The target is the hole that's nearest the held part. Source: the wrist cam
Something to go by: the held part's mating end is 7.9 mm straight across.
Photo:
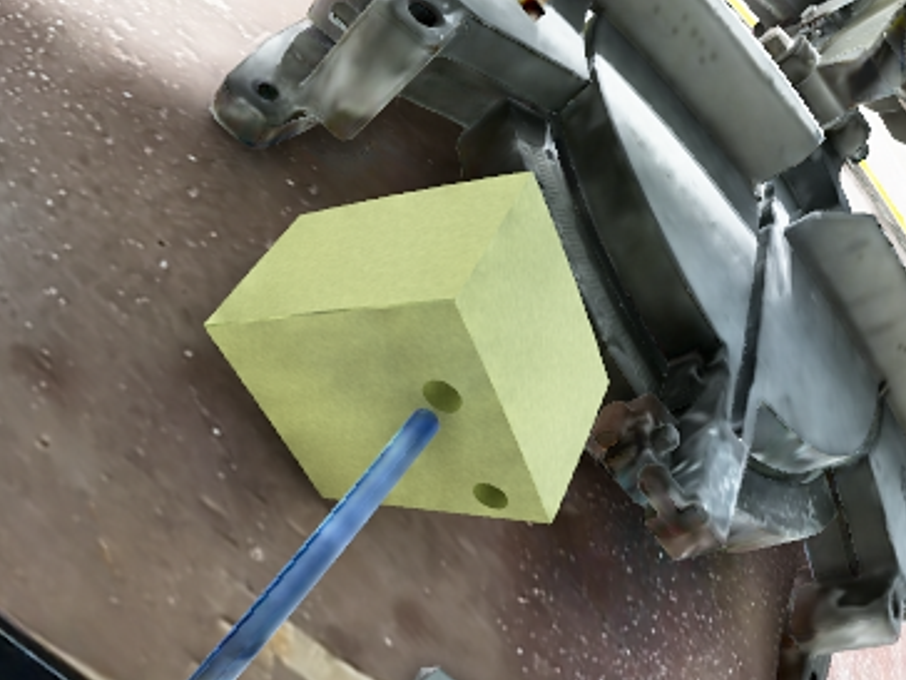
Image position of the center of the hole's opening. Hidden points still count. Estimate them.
(442, 396)
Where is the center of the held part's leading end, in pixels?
(429, 417)
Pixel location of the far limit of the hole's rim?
(435, 408)
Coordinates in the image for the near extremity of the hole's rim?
(449, 384)
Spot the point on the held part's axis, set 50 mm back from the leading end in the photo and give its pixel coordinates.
(314, 557)
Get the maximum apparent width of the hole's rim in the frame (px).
44 px
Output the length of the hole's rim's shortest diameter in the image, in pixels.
27 px
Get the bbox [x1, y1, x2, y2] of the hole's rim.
[422, 380, 462, 412]
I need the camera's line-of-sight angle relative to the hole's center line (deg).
52°
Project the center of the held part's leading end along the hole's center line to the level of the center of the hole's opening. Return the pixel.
(434, 408)
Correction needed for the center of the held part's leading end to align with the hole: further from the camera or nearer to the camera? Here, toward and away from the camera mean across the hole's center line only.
Nearer
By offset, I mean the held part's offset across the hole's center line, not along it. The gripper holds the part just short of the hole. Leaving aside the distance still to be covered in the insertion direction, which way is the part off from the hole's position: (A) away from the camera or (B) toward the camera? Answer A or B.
A
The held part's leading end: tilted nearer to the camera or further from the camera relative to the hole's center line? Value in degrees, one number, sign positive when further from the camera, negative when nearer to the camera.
-2
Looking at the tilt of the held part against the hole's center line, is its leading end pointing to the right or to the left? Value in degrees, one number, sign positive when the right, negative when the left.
+7
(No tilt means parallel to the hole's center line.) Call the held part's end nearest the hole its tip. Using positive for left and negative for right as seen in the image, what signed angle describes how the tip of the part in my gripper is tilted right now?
-7°
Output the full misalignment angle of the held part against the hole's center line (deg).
7°
